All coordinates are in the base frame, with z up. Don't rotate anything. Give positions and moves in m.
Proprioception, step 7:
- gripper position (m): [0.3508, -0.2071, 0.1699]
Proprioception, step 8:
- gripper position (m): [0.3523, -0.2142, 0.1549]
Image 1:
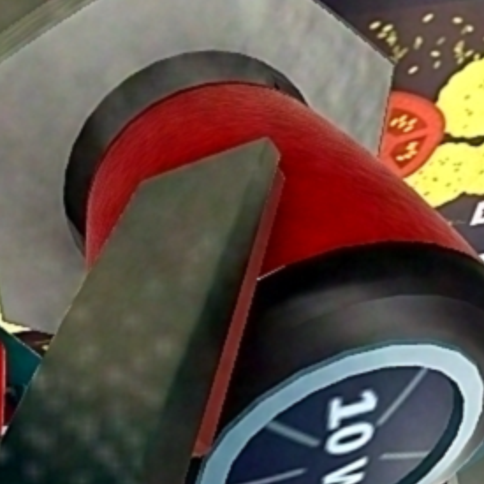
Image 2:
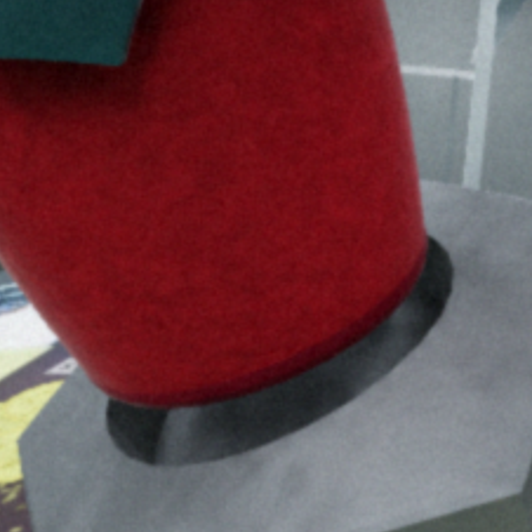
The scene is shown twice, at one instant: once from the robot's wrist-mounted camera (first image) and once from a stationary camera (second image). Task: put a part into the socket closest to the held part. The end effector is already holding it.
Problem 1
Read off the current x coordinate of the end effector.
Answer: 0.3523
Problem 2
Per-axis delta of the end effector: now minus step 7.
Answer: [0.0015, -0.0071, -0.0150]
